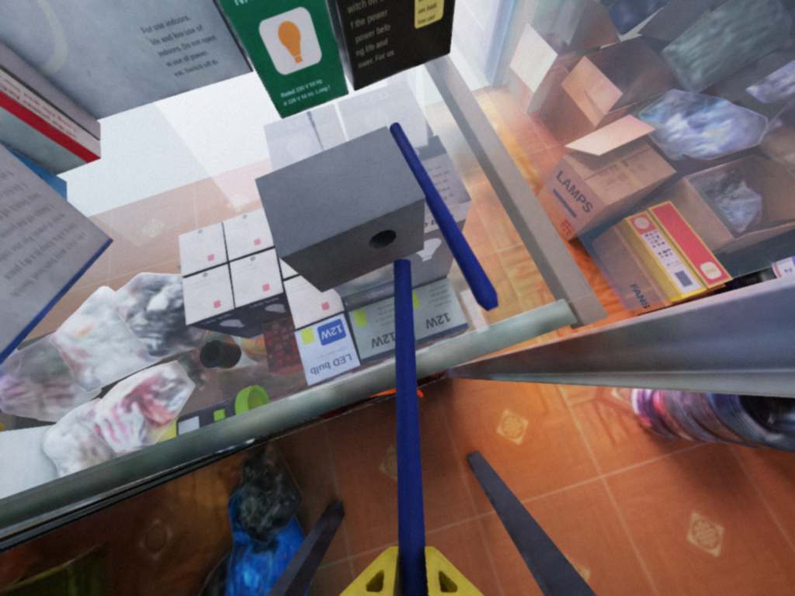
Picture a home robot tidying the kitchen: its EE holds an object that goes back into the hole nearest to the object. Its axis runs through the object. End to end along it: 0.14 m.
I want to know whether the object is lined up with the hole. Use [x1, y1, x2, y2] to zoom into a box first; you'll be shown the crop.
[320, 210, 440, 330]
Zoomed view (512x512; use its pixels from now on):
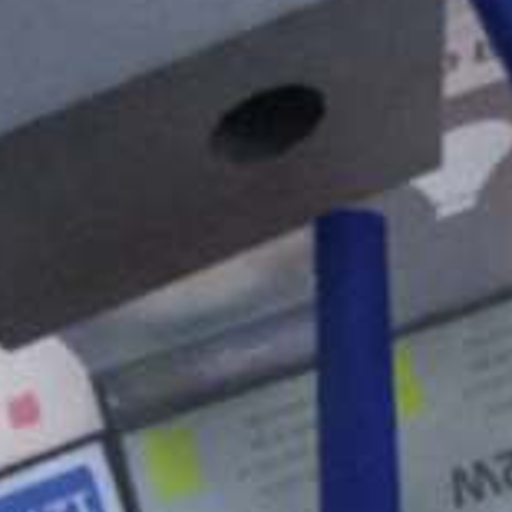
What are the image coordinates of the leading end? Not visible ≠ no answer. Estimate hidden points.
(350, 221)
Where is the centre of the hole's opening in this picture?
(267, 125)
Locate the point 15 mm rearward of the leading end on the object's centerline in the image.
(355, 358)
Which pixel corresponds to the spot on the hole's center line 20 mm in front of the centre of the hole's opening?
(339, 282)
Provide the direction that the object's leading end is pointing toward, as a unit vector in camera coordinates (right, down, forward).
[-0.03, -0.98, 0.21]
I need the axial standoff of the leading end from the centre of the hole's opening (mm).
13.3
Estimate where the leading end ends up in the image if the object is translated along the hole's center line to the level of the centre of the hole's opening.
(303, 121)
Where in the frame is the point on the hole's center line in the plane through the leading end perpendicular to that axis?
(314, 228)
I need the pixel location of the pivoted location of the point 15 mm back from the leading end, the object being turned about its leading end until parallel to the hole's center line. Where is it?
(407, 343)
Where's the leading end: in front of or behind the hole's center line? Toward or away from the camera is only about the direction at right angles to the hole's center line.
behind
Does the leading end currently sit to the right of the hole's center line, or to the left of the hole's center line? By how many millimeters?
3.8 mm right
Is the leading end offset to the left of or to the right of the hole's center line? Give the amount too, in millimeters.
3.8 mm right
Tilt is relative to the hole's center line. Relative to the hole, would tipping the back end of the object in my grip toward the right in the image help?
Yes
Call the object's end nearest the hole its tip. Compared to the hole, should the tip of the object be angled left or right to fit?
Left.
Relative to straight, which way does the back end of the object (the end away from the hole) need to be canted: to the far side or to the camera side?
Camera side
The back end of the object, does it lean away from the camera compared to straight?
Yes
